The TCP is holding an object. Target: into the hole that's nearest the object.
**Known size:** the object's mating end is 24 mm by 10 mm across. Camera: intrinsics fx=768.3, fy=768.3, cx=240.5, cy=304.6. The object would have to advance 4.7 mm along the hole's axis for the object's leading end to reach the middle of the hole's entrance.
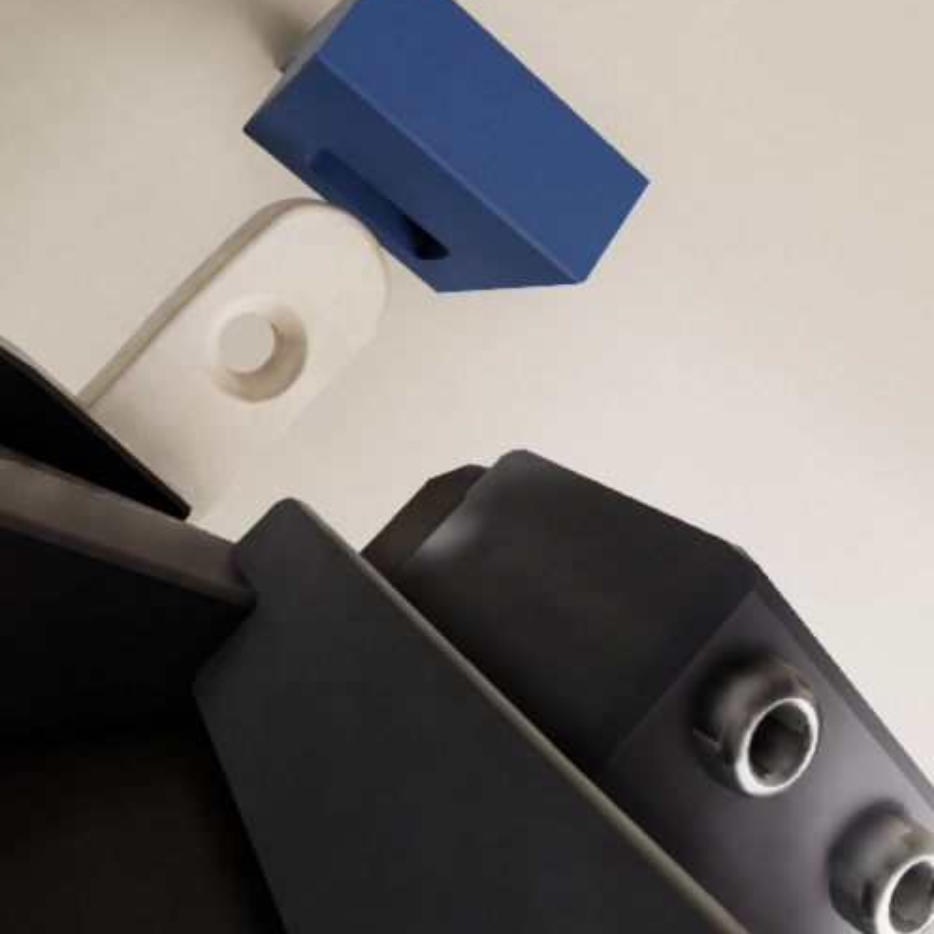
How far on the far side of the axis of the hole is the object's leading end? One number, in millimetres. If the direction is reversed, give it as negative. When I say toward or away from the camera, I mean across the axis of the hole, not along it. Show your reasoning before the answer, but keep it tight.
Leading end at (360, 228), hole at (375, 207)
Gap along the axis ≈ 4.7 mm
Pushed straight in, it lands at (378, 202)
Its miss has a component of 5.3 px toward the camera
Scale that way ≈ 2.46 px/mm
Offset = 5.3 / 2.46 = 2.2 mm
Answer: -2.2

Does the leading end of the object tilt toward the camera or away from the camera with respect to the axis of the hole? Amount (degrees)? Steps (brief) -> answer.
If it were straight, the object would be seen about 71° from end-on
It's seen about 73° from end-on
Its tail end leans 73 - 71 = 2° away from the camera, so its leading end points toward the camera
Answer: Toward, 2°

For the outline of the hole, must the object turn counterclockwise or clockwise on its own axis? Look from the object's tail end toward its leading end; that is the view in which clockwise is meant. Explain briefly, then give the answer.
Across its leading end, its midline runs from (333, 195) to (386, 259)
Matched to the hole, that would run from (331, 196) to (389, 259)
So it's rolled about 8° clockwise
Answer: Counterclockwise

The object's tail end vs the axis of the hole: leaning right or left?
Left

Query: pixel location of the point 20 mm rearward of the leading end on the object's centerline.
(263, 326)

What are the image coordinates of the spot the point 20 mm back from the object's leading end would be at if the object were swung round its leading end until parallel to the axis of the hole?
(280, 340)
